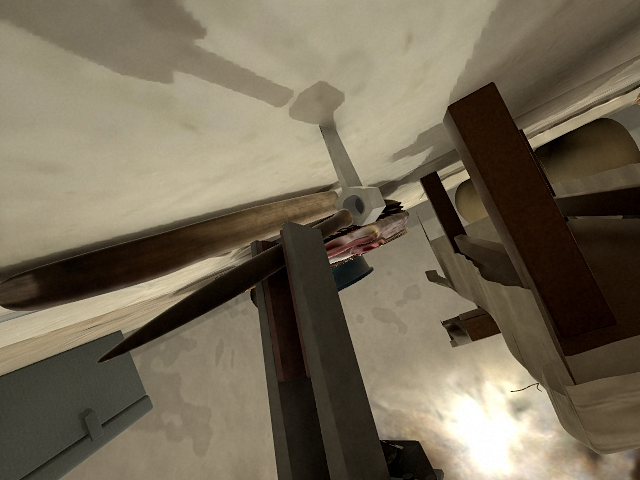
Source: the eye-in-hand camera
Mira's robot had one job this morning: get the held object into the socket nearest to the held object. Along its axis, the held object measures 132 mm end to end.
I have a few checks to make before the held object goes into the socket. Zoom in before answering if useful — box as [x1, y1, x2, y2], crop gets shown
[300, 180, 400, 280]
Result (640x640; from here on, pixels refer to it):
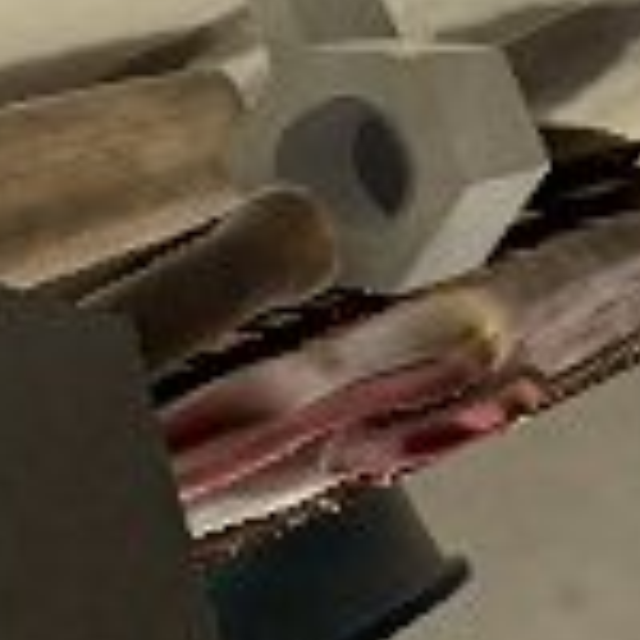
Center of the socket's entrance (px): [340, 169]
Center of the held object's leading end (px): [288, 241]
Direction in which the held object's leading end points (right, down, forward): [0.47, -0.30, 0.83]
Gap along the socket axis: 0.8 cm
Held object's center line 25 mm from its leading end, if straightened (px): [151, 277]
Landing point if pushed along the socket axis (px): [323, 232]
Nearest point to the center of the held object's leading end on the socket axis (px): [305, 176]
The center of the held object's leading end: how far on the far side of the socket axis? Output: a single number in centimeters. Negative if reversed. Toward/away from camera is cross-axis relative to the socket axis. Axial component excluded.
0.3
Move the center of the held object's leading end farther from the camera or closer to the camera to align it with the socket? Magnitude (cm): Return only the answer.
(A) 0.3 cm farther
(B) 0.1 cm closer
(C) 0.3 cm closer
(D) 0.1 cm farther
C
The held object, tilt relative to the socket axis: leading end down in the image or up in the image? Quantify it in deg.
Up, 7°
